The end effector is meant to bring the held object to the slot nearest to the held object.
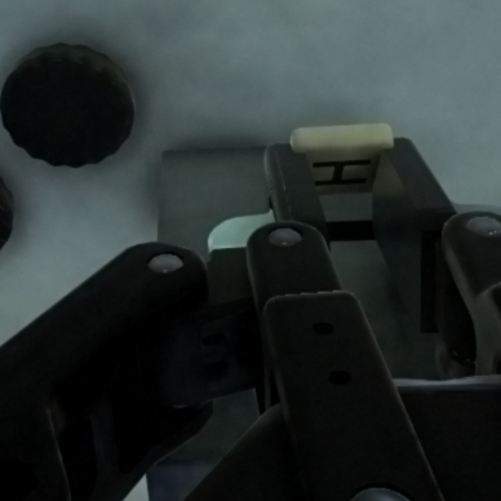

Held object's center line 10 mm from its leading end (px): (338, 161)
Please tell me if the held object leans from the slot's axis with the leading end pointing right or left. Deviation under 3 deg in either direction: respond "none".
Left
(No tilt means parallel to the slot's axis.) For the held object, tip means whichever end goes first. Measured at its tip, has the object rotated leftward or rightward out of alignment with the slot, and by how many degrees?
Leftward, 5°
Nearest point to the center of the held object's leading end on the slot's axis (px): (334, 186)
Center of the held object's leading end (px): (333, 186)
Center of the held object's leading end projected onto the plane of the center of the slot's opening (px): (331, 231)
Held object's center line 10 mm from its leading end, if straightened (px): (334, 146)
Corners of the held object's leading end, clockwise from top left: (286, 178), (376, 173), (381, 194), (288, 199)
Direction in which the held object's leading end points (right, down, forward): [0.04, 0.60, 0.80]
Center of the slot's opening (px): (333, 231)
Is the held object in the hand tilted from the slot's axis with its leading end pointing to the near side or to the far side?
Far side
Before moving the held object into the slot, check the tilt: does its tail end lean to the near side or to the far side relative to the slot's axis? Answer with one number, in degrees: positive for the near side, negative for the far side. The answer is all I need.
24
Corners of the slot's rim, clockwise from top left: (283, 224), (378, 220), (384, 239), (286, 242)
